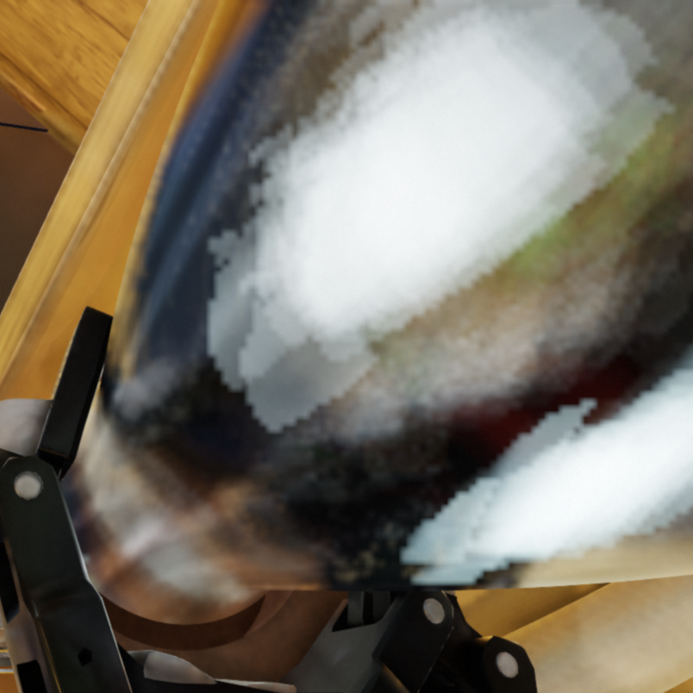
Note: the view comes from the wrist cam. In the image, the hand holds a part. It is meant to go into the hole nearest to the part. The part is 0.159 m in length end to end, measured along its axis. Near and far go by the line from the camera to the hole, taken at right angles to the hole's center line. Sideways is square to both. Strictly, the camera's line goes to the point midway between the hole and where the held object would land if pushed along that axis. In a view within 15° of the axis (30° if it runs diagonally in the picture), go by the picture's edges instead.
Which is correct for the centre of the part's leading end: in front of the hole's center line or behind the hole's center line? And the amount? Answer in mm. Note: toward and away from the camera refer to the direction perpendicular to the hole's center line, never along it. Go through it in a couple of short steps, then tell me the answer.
Leading end at (184, 482), hole at (183, 510)
Gap along the axis ≈ 11.8 mm
Pushed straight in, it lands at (176, 498)
Its miss has a component of 8.1 px away from the viewer
Scale that way ≈ 3.05 px/mm
Offset = 8.1 / 3.05 = 2.7 mm
=> Behind, 2.7 mm
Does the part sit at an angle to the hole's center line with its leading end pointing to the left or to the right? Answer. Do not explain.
Left
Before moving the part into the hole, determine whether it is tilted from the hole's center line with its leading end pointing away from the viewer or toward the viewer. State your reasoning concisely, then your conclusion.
Leading end at (184, 482)
50 mm back along its center line: (264, 417)
If it were straight, that would be at (229, 382)
The difference has a component of 13.9 px toward the viewer
At about 3.79 px/mm, that's 13.9 / 3.79 = 3.7 mm
Its rear end leans asin(3.7 / 50) = 4° that way, so its leading end points away from the viewer
=> Away
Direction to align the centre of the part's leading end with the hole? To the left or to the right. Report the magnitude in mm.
Right, 3.2 mm
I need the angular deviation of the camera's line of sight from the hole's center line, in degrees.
25°
